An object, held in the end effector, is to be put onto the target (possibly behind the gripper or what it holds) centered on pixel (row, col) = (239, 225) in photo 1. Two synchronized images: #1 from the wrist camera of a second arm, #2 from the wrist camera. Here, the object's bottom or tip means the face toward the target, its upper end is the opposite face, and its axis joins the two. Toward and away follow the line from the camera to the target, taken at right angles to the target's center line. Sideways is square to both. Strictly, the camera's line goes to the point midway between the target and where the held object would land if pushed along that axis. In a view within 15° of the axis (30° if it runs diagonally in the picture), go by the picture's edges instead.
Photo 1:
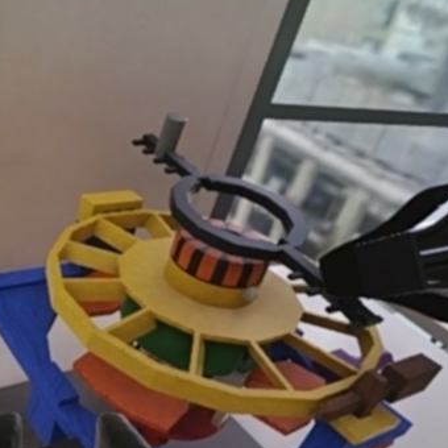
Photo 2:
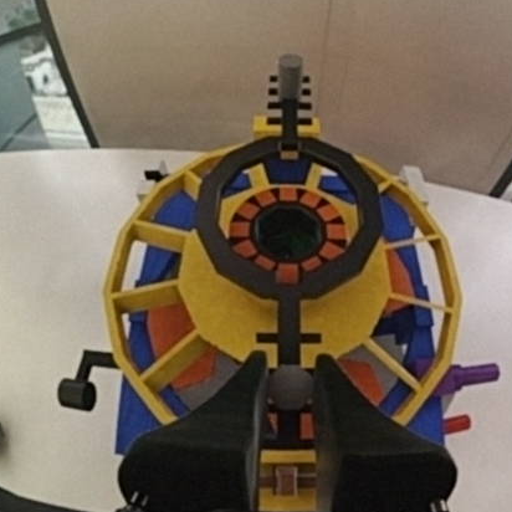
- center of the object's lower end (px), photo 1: [234, 219]
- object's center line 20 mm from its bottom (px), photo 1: [247, 191]
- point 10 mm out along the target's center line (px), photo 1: [231, 225]
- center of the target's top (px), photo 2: [288, 229]
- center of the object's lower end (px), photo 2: [289, 212]
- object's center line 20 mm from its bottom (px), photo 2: [290, 187]
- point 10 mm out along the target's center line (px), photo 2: [289, 217]
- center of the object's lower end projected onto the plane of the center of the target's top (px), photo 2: [287, 230]
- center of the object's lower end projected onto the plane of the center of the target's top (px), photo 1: [226, 239]
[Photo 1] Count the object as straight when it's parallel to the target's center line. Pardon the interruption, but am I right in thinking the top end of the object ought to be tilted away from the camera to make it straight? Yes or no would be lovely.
Yes
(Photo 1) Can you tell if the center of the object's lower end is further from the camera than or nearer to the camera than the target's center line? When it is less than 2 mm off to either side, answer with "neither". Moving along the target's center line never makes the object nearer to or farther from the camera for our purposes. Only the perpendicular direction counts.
neither
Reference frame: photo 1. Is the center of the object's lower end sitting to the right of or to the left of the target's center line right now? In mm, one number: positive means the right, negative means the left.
0.3
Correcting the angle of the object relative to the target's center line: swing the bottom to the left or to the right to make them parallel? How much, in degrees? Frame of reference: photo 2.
1 degree left
